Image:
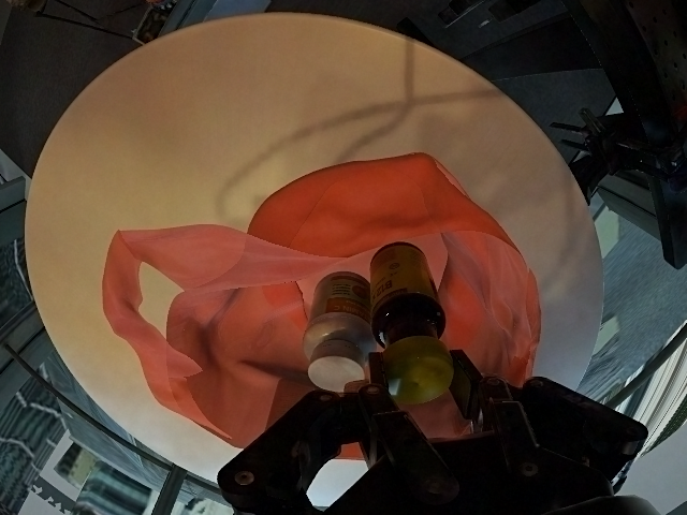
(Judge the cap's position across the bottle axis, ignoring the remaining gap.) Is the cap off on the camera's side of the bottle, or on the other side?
the camera's side

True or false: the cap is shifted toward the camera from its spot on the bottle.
True

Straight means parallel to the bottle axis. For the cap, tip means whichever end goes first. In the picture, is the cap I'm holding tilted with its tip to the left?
Yes

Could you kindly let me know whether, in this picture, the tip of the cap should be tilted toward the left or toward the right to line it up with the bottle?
The tip should be tilted toward the right.

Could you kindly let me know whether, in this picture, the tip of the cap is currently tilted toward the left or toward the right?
The tip is tilted toward the left.
